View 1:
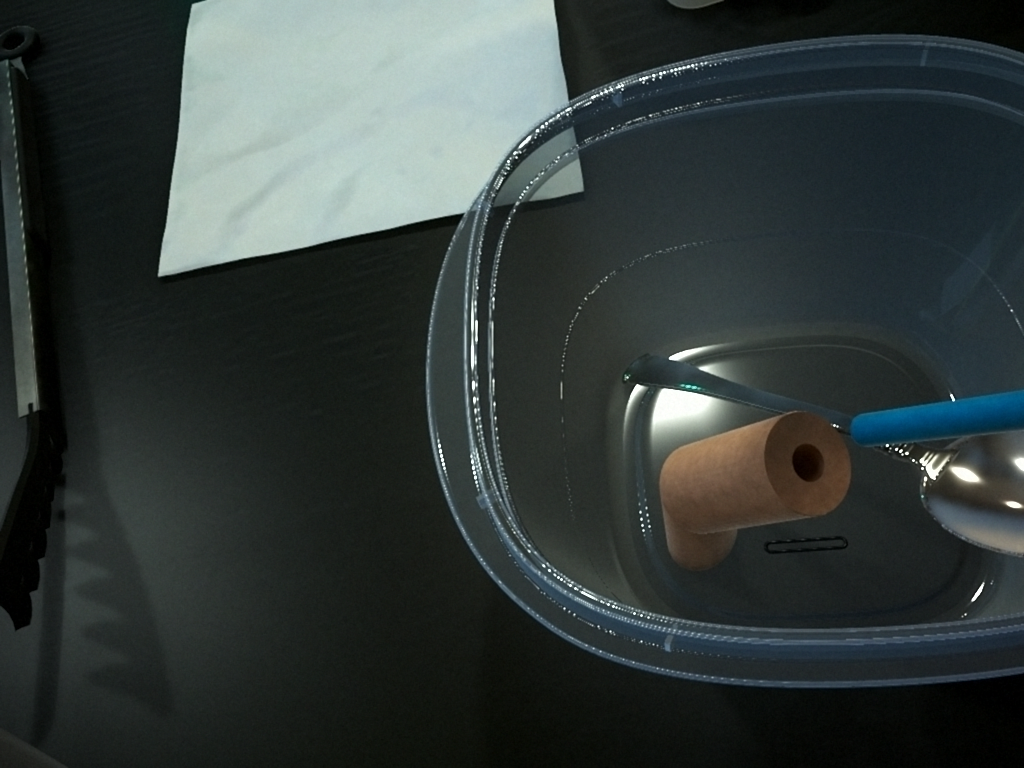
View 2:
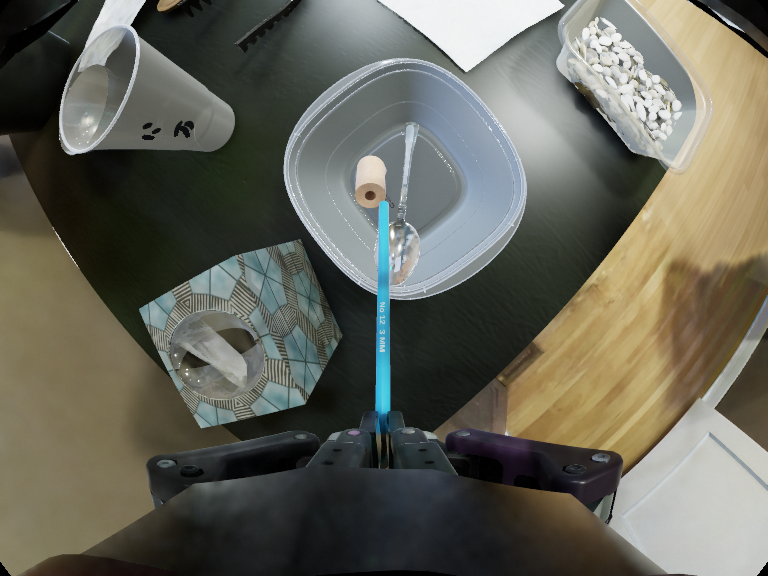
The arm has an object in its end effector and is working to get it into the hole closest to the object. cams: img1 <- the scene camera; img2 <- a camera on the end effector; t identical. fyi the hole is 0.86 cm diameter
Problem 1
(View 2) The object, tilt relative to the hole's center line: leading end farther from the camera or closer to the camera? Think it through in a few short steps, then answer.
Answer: If it were straight, the object would be seen about 35° from end-on
It's seen about 40° from end-on
Its tail end leans 40 - 35 = 5° farther from the camera, so its leading end points closer to the camera
=> closer

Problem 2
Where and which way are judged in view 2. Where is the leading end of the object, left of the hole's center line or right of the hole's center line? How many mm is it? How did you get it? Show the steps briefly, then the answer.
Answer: Leading end at (383, 203), hole at (370, 195)
Gap along the axis ≈ 8.1 mm
Pushed straight in, it lands at (383, 197)
Its miss has a component of 13.2 px right
Scale that way ≈ 1.32 px/mm
Offset = 13.2 / 1.32 = 10.0 mm
=> right, 10.0 mm

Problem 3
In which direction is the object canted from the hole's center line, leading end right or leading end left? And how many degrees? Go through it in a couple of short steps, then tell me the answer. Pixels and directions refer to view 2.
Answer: Leading end at (383, 203)
50 mm back along its center line: (383, 254)
If it were straight, that would be at (385, 249)
The difference has a component of 2.1 px left
At about 1.58 px/mm, that's 2.1 / 1.58 = 1.3 mm
Its tail end leans asin(1.3 / 50) = 1° that way, so its leading end points right
=> right, 1 deg

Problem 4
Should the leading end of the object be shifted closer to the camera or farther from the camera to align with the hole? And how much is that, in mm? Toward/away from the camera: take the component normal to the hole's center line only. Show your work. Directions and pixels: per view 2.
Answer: View 2: leading end at (383, 203), hole at (370, 195)
View 1: leading end at (860, 431), hole at (808, 462)
Let g be the gap along the axis, d the offset away from view 2's camera, and s the offset to the right in view 2
s ≈ 10.0 mm
In view 2 it looks 5.9 mm out along the axis: 0.55 g + 0.83 d - 0.03 s = 5.9
In view 1 it looks -4.1 mm across the axis (down is positive): 0.82 d - 0.58 s = -4.1
Solving: g = 8.1 mm, d = 2.1 mm
=> closer, 2.1 mm
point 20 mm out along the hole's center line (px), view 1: (871, 447)
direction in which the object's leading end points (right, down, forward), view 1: [-0.41, 0.13, 0.90]
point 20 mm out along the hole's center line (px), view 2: (370, 211)
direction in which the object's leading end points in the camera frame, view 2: [0.00, -0.82, 0.57]
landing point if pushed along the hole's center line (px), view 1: (836, 437)

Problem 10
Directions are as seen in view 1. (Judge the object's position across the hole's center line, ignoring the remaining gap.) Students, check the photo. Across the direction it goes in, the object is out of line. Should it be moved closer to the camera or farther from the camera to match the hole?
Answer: Closer
